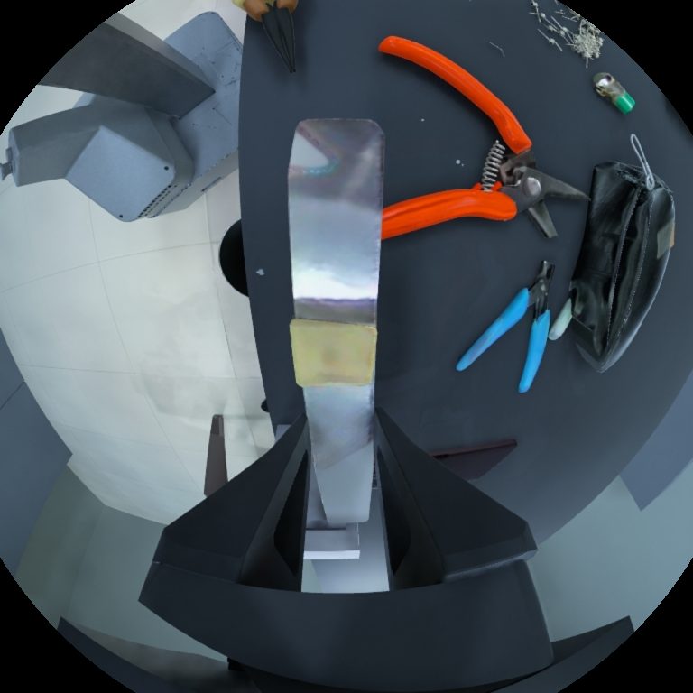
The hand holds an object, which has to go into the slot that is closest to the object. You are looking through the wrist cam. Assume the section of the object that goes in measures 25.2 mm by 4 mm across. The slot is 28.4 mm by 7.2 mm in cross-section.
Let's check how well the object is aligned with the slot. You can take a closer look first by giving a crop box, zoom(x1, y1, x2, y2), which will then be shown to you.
zoom(270, 410, 450, 590)
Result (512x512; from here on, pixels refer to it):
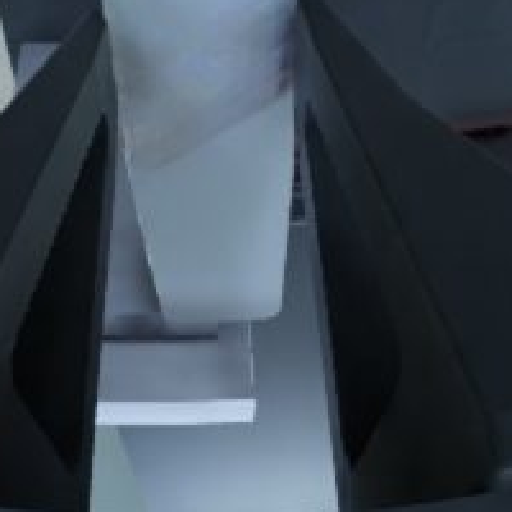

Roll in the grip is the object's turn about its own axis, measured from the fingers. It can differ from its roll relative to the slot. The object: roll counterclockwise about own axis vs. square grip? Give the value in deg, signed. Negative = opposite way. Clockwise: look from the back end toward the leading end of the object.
0
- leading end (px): (219, 315)

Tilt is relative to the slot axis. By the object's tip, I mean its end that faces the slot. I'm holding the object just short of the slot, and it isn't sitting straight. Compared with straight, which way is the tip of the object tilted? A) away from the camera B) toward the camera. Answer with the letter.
B

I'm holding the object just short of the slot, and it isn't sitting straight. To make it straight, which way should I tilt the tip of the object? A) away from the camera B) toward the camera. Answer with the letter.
A
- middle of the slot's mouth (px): (151, 327)
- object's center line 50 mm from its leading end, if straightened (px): (216, 204)
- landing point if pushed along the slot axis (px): (219, 319)
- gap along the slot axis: 2 mm
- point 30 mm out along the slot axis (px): (139, 271)
